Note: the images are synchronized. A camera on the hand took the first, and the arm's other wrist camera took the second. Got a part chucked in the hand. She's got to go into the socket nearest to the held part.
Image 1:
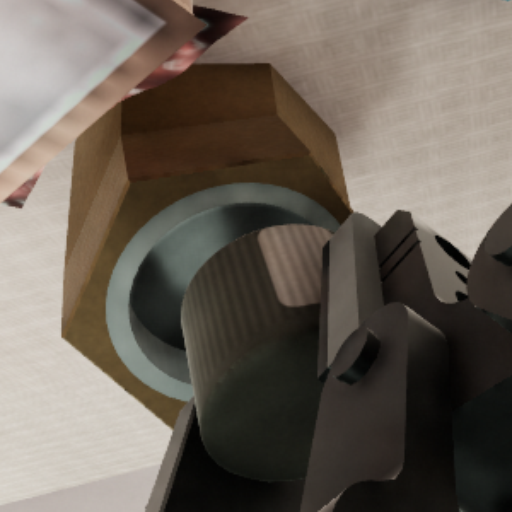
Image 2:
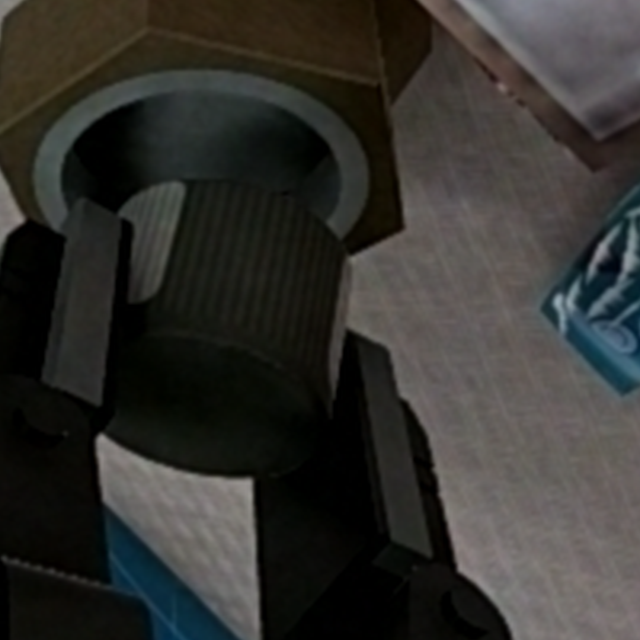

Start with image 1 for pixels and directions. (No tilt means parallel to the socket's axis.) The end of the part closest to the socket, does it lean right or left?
It leans right.

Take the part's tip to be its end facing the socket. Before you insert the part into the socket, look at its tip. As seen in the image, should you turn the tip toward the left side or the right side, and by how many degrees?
The left side, 4 degrees

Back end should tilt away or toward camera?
toward

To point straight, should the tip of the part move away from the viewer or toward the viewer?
away

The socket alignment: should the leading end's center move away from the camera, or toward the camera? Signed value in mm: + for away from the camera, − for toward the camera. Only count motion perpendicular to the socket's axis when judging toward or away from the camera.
1.5

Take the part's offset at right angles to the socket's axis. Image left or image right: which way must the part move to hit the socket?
Image left

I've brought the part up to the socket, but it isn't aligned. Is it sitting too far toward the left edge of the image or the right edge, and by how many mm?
The right edge, 5.7 mm
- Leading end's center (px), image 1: (278, 300)
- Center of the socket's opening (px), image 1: (240, 300)
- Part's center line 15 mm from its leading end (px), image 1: (302, 368)
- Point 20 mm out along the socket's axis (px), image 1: (267, 368)
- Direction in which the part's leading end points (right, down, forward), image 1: [-0.33, -0.55, 0.77]
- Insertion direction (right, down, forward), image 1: [-0.36, -0.38, 0.85]
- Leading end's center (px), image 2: (230, 255)
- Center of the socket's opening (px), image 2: (199, 188)
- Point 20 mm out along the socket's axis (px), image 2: (198, 319)
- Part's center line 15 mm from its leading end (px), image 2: (207, 355)
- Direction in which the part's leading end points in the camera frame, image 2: [0.23, -0.73, 0.65]
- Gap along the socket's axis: 7.3 mm
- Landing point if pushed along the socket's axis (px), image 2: (230, 210)
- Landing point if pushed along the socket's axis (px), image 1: (268, 279)
